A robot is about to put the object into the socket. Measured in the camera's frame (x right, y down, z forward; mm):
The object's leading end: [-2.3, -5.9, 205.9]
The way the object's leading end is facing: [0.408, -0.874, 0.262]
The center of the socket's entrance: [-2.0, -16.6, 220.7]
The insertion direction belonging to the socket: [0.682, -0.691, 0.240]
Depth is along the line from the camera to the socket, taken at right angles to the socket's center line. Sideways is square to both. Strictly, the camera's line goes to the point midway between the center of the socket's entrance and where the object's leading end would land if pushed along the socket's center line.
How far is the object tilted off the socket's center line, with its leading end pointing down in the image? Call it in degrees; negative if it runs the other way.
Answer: -19

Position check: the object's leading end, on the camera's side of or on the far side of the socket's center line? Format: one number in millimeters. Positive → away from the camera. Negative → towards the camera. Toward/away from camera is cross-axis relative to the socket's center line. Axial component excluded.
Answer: -12.8

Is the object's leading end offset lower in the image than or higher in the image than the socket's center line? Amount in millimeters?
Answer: lower, 6.7 mm

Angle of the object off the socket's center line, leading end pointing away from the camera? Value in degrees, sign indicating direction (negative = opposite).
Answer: 3
